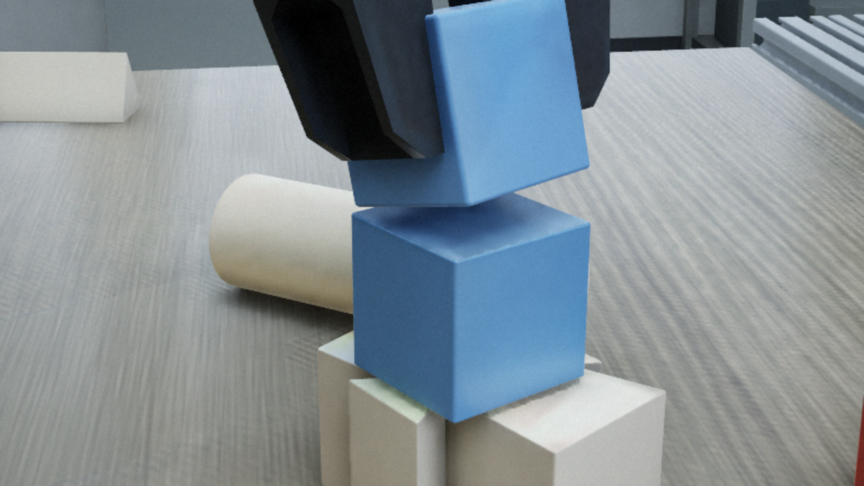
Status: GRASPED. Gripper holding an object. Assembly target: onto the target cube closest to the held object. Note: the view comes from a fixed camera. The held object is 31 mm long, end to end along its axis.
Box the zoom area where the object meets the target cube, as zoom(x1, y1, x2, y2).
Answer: zoom(190, 0, 650, 460)
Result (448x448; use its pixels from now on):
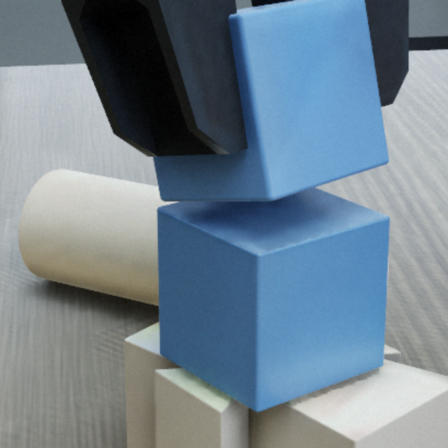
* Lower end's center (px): (274, 182)
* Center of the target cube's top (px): (272, 210)
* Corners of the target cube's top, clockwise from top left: (154, 207), (284, 173), (392, 213), (257, 253)
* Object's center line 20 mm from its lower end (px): (256, 71)
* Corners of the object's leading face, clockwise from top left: (158, 202), (277, 166), (392, 163), (272, 201)
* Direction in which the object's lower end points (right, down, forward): [0.17, 0.97, 0.17]
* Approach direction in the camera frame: [0.01, 0.94, 0.35]
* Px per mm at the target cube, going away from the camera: 1.9
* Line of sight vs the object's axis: 82°
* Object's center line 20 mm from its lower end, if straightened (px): (274, 73)
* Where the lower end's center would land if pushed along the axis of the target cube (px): (275, 210)

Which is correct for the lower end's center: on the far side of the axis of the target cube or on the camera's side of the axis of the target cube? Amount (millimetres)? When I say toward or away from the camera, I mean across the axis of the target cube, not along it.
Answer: 0.2 mm to the far side

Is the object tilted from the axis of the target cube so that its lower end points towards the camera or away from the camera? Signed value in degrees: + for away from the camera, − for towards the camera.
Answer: -10

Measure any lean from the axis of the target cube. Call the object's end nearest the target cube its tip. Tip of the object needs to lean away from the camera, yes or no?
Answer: Yes

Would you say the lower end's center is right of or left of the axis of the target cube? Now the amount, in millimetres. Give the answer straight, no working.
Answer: 0.5 mm right

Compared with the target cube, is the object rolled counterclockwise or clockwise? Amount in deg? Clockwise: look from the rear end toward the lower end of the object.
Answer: 6° counterclockwise
